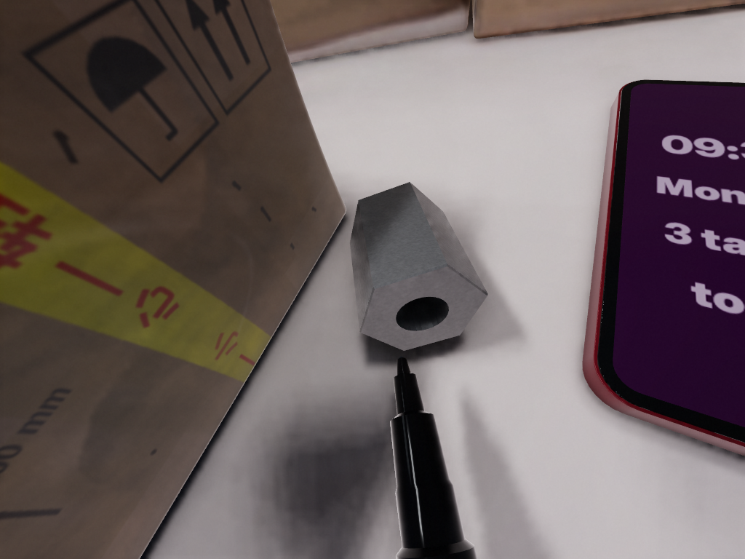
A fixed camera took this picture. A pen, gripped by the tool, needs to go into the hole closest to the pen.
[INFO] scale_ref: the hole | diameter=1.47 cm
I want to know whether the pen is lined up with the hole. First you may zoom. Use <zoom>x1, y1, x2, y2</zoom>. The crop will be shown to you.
<zoom>240, 230, 560, 550</zoom>
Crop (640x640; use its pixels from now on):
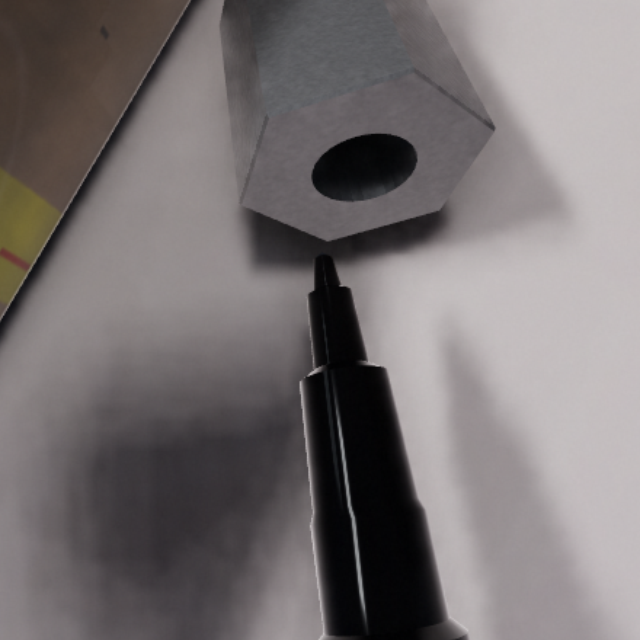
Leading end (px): (321, 251)
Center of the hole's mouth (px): (364, 169)
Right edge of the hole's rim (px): (417, 156)
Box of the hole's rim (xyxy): [311, 133, 417, 201]
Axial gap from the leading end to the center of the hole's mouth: 10.0 mm
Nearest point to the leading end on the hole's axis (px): (383, 232)
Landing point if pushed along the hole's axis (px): (308, 188)

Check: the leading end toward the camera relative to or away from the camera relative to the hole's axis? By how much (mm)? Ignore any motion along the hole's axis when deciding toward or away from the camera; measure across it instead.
Away, 1.2 mm

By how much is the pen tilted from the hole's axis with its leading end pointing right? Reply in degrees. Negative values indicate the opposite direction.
3

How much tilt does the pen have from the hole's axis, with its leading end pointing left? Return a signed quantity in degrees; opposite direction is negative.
-3

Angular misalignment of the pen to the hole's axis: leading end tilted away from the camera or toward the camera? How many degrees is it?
Toward, 7°

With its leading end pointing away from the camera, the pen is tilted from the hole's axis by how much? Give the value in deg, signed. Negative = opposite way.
-7
